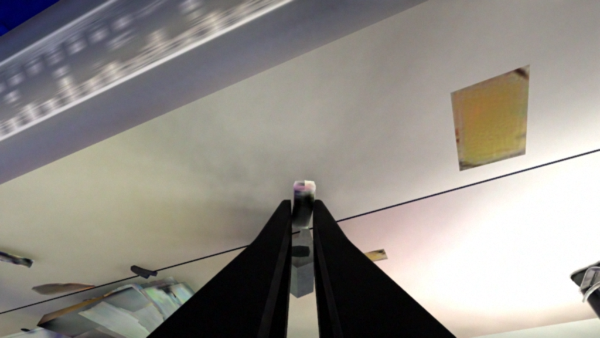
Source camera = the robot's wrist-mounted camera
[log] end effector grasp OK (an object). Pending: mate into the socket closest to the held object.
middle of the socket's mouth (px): [299, 251]
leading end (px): [300, 223]
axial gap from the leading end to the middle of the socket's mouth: 8.9 mm
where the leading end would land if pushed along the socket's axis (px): [300, 236]
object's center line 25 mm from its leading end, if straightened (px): [300, 178]
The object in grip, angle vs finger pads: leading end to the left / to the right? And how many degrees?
left, 4.2°
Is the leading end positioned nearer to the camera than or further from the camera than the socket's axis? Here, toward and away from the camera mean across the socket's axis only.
further
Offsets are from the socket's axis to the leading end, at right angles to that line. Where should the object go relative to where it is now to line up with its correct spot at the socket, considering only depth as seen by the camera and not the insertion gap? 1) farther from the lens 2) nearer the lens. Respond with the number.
2
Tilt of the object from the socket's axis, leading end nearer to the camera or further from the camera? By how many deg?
further, 9.1°
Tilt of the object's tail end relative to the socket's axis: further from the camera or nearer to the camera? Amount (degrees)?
nearer, 9.1°
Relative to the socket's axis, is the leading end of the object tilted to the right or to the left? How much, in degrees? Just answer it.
left, 3.3°
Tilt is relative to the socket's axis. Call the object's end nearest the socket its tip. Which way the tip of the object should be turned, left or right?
It should be turned to the right.
